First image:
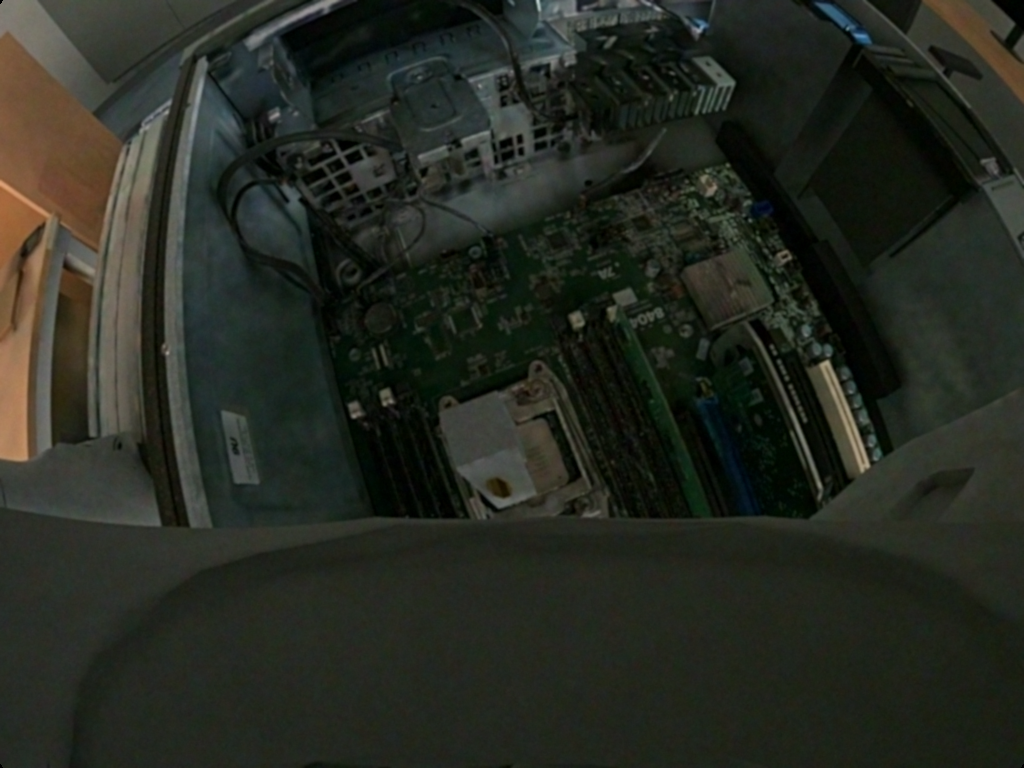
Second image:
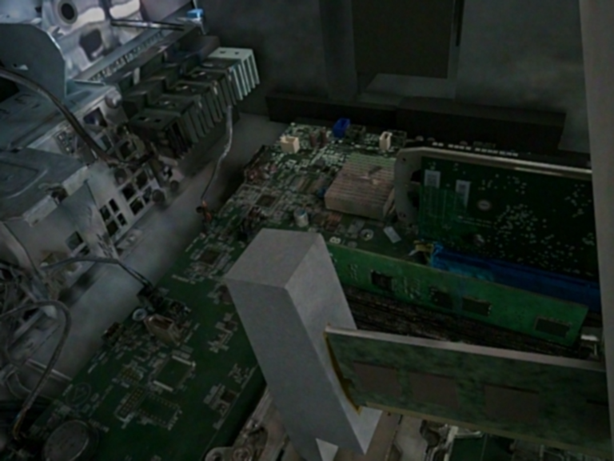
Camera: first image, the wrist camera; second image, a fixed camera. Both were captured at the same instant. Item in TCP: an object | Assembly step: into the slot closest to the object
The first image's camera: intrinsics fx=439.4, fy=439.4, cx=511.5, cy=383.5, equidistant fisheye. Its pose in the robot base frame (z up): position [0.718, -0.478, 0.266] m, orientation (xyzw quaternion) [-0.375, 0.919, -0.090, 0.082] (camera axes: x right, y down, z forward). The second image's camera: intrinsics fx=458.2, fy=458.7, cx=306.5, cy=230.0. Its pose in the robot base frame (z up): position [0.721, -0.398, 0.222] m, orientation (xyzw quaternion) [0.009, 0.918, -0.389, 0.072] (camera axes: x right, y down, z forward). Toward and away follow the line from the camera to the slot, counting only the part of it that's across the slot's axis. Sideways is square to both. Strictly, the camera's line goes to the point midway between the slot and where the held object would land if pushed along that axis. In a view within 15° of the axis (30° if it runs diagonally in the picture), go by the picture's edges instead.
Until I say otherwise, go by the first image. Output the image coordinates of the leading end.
(481, 504)
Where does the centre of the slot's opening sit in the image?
(500, 489)
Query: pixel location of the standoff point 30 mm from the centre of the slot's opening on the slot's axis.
(527, 564)
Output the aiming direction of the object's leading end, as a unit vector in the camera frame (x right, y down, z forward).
[-0.42, -0.81, 0.40]
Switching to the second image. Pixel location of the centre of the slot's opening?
(345, 373)
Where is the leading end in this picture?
(341, 368)
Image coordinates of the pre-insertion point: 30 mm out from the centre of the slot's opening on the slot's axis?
(452, 401)
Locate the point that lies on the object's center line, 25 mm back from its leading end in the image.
(445, 386)
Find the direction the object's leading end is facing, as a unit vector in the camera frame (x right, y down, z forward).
[-0.89, -0.03, 0.46]
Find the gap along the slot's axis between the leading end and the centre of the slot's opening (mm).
6.2
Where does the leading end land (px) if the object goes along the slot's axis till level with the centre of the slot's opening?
(320, 362)
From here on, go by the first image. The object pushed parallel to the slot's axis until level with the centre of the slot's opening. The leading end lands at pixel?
(475, 488)
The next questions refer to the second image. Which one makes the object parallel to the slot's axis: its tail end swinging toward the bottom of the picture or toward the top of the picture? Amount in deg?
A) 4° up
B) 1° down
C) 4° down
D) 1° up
C
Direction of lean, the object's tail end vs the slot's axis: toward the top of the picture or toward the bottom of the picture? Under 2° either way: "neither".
Up
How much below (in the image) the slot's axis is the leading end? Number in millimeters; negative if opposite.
-1.0
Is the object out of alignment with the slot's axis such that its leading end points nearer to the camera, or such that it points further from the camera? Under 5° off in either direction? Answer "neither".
neither
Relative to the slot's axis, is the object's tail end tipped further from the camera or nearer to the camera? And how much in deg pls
4° further
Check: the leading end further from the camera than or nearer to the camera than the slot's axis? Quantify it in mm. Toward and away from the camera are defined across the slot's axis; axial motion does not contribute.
15.8 mm nearer
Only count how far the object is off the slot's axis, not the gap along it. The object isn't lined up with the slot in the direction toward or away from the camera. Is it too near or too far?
Too near
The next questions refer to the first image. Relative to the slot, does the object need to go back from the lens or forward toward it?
Back from the lens, 13.5 mm.
